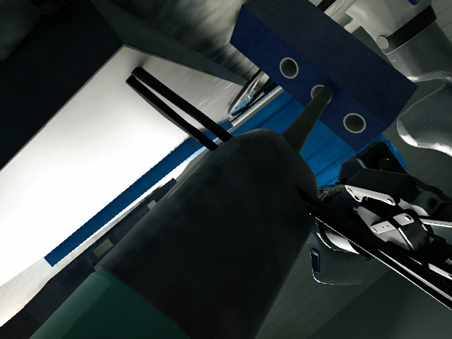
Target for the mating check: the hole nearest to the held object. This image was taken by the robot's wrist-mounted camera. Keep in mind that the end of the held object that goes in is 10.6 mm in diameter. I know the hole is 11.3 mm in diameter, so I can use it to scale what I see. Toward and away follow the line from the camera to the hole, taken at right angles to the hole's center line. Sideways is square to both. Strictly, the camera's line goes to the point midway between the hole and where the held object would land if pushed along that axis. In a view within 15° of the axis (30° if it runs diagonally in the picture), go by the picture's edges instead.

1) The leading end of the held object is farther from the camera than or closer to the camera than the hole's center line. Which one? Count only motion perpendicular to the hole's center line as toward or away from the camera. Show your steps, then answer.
Leading end at (326, 91), hole at (320, 95)
Gap along the axis ≈ 3.2 mm
Pushed straight in, it lands at (329, 89)
Its miss has a component of 9.8 px closer to the camera
Scale that way ≈ 1.47 px/mm
Offset = 9.8 / 1.47 = 6.7 mm
So: Closer
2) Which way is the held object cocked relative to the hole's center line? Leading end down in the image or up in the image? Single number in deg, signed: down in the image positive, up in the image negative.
-7
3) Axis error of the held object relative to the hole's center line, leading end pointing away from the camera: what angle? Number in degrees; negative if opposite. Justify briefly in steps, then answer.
If it were straight, the held object would be seen about 36° from end-on
It's seen about 34° from end-on
Its tail end leans 36 - 34 = 2° closer to the camera, so its leading end points farther from the camera
So: 2
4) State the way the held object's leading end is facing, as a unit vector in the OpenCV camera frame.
[0.54, -0.64, 0.55]
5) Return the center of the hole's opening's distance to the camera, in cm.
19.3 cm
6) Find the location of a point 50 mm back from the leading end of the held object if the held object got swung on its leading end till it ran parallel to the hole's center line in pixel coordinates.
(279, 135)
